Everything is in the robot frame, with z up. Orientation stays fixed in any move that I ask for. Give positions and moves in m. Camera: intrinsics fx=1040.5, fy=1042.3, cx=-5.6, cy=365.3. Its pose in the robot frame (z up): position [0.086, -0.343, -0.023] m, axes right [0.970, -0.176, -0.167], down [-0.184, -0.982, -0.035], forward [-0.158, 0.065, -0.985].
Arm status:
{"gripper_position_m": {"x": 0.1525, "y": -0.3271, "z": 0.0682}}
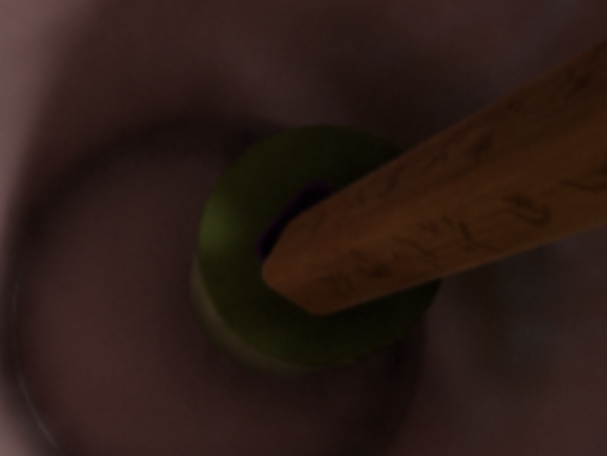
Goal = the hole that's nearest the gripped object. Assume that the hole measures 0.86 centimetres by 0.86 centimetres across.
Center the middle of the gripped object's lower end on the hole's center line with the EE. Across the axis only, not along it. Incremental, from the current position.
{"x": 0.0023, "y": 0.0023, "z": 0.0000}
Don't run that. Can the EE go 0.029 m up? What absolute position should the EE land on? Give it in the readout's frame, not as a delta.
{"x": 0.1525, "y": -0.3271, "z": 0.0972}
